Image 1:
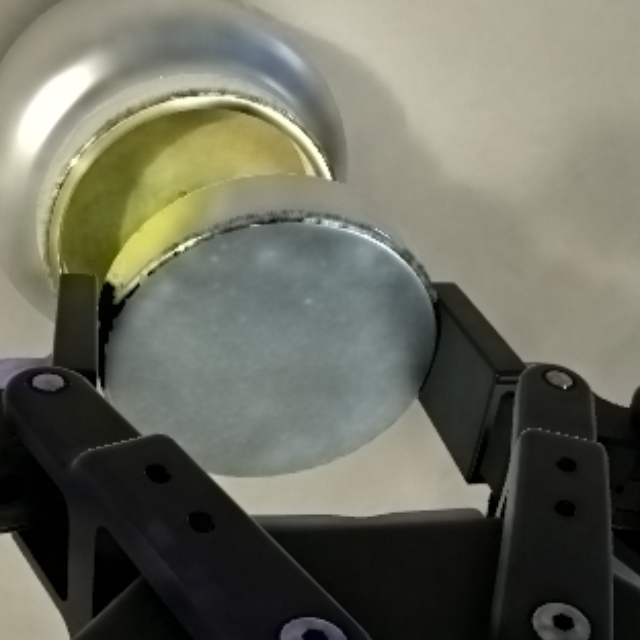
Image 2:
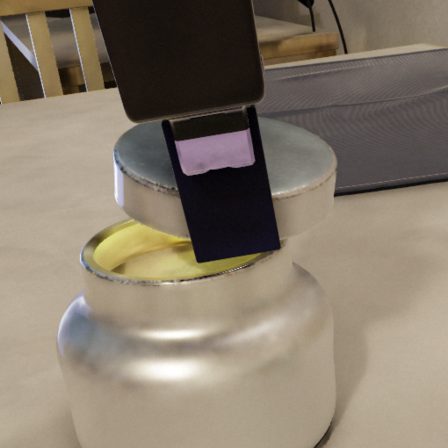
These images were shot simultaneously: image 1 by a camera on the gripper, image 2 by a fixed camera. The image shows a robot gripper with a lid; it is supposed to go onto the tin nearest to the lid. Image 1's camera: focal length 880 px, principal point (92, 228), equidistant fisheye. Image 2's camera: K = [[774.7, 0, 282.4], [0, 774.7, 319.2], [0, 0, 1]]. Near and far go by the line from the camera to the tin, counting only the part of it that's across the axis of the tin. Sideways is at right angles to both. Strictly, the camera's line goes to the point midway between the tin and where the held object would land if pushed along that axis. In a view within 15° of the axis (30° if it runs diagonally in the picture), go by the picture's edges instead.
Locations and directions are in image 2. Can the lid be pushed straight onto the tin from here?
No. Tilt the lid's back end 7° to the left and 8° further from the camera, pivoting on its leading end. Move the lid 13.2 mm to the left and 11.6 mm nearer to the camera. Then guide it straight on.
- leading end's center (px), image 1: (264, 318)
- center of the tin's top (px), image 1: (197, 240)
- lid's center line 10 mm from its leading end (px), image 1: (271, 352)
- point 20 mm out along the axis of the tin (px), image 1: (224, 292)
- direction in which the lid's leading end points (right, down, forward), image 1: [0.02, -0.54, 0.84]
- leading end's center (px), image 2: (225, 192)
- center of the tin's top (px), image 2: (184, 238)
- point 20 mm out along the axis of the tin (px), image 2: (175, 169)
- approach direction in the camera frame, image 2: [0.07, 0.89, 0.46]
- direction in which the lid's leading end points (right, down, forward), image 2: [-0.07, 0.82, 0.57]
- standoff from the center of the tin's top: 8.6 mm
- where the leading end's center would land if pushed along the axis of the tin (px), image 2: (228, 219)
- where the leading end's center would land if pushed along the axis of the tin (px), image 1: (251, 295)
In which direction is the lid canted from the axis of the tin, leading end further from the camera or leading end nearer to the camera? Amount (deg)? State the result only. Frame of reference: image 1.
nearer, 3°
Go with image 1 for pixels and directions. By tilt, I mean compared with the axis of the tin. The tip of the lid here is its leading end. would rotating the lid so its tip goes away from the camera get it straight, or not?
yes
